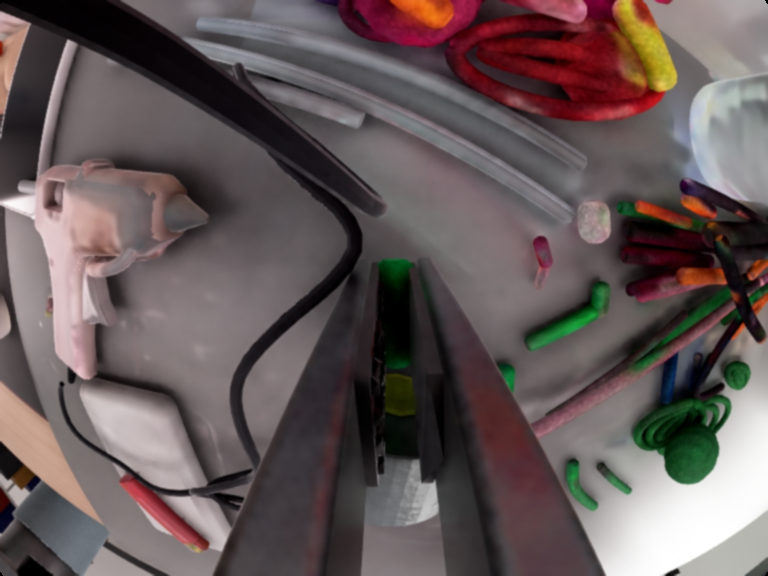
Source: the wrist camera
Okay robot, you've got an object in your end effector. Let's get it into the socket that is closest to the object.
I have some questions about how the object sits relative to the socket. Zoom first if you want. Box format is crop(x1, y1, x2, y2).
crop(270, 260, 480, 470)
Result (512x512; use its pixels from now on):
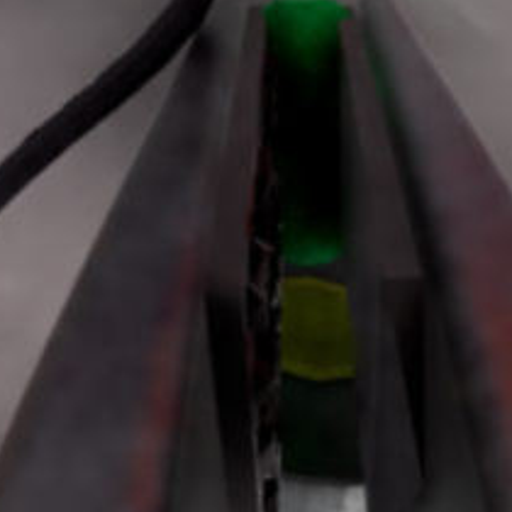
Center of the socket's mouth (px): (312, 323)
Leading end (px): (309, 254)
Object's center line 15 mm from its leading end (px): (305, 125)
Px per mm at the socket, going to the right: 8.7
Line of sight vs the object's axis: 67 degrees
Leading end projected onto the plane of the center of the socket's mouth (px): (299, 311)
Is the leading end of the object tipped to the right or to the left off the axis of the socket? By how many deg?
10 degrees right
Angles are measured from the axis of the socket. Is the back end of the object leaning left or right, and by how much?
Left, 10°
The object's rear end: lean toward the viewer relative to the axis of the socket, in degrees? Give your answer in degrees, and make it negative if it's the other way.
-6
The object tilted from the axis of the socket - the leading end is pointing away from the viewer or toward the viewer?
Toward
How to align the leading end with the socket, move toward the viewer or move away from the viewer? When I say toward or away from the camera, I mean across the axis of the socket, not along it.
Toward
